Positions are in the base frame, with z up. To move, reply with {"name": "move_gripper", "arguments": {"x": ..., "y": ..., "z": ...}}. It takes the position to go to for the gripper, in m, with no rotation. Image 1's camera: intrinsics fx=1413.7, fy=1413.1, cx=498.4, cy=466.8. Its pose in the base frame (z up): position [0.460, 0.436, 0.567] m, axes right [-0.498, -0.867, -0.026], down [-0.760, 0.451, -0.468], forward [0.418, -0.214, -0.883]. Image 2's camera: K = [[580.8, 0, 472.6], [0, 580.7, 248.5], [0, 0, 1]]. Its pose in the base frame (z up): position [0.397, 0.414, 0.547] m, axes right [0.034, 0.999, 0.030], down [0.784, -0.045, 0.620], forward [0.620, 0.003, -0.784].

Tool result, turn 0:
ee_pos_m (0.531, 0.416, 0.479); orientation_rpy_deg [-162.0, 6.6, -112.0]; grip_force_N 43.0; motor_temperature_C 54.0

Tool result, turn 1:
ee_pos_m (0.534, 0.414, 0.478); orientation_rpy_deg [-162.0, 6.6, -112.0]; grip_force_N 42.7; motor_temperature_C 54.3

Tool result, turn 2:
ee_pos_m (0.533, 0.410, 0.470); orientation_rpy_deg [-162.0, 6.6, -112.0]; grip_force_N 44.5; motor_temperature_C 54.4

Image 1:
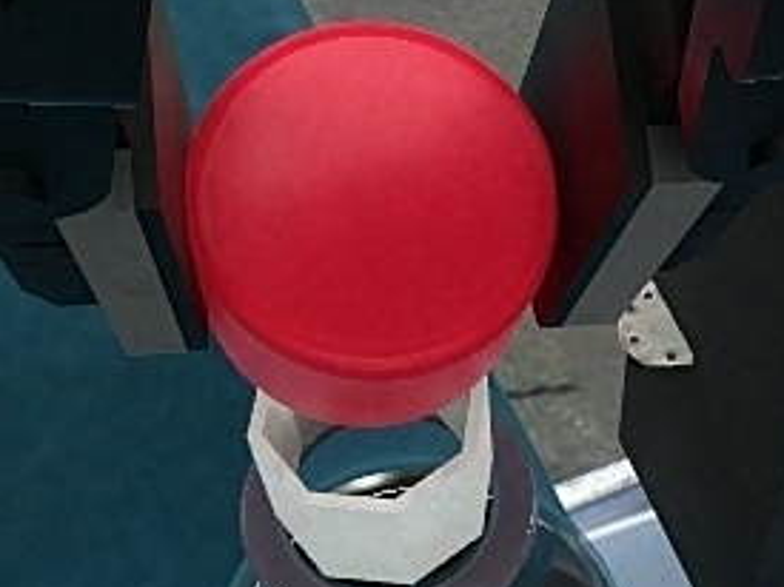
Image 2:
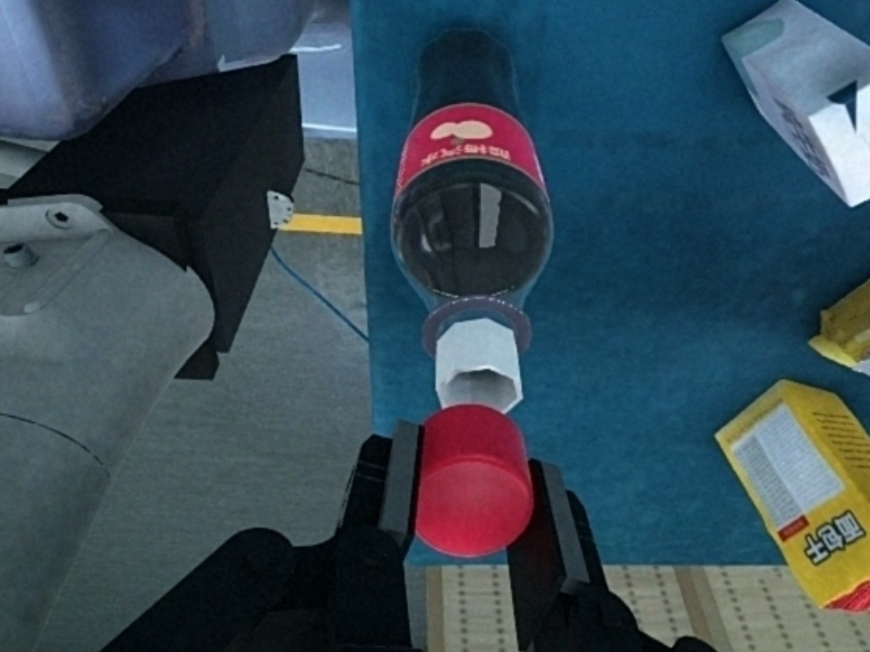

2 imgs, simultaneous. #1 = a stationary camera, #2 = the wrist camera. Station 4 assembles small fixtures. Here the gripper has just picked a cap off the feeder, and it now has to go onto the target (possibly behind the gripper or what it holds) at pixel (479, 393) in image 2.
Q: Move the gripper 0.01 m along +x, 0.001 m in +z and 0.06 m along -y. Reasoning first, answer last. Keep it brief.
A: Now at (0.533, 0.410, 0.470)
Move by (0.010, -0.060, 0.001)
x: 0.533 + 0.010 = 0.543
y: 0.410 - 0.060 = 0.350
z: 0.470 + 0.001 = 0.471
So: {"name": "move_gripper", "arguments": {"x": 0.543, "y": 0.350, "z": 0.471}}
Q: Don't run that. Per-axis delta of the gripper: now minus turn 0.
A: (0.002, -0.006, -0.009)
